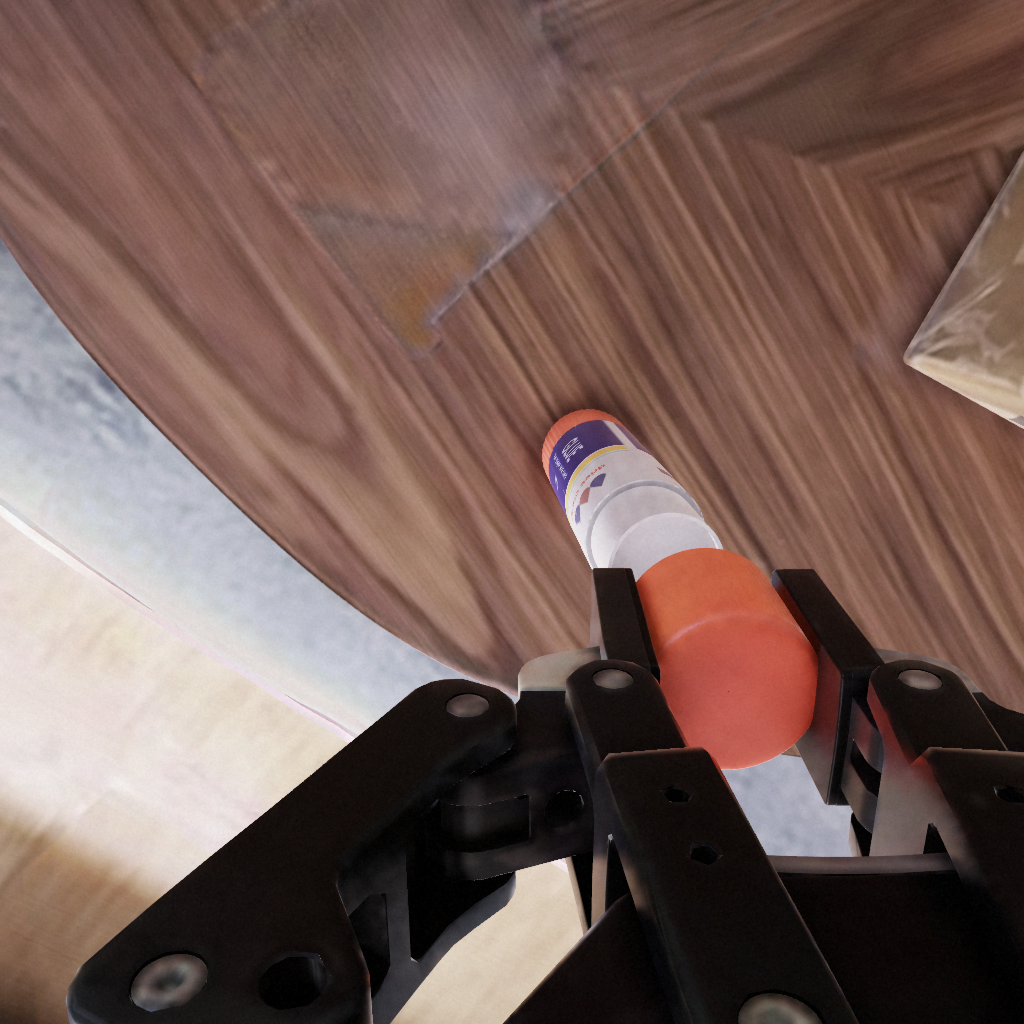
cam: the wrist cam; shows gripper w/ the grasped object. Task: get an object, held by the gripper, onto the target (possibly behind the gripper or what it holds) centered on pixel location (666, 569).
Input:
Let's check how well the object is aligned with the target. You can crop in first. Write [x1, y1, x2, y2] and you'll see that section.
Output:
[520, 420, 830, 730]
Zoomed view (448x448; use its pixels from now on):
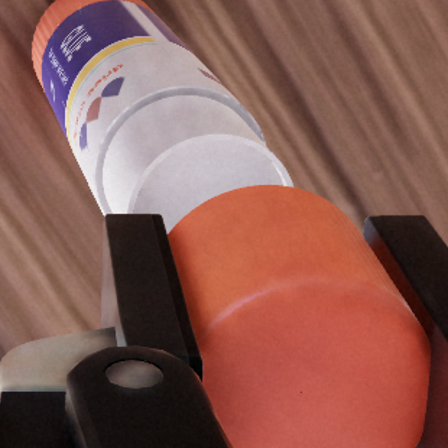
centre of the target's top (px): (212, 216)
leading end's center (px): (260, 290)
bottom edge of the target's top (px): (208, 297)
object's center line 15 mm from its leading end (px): (287, 349)
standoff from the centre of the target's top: 27.9 mm
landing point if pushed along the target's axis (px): (204, 208)
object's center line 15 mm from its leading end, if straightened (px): (298, 345)
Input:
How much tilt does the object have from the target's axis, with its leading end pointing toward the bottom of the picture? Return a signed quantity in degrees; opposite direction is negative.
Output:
-1
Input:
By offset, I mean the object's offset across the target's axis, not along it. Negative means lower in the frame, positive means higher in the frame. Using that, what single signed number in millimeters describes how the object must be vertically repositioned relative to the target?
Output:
-1.2 mm
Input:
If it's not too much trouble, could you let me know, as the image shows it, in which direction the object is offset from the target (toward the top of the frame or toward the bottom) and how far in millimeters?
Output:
Toward the top of the frame, 1.2 mm
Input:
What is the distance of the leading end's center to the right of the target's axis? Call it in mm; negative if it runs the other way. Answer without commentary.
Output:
-1.2
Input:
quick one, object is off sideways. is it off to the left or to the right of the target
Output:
to the left
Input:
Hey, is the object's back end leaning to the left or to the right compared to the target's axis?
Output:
left
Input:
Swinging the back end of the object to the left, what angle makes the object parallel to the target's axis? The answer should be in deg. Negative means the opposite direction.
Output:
-4
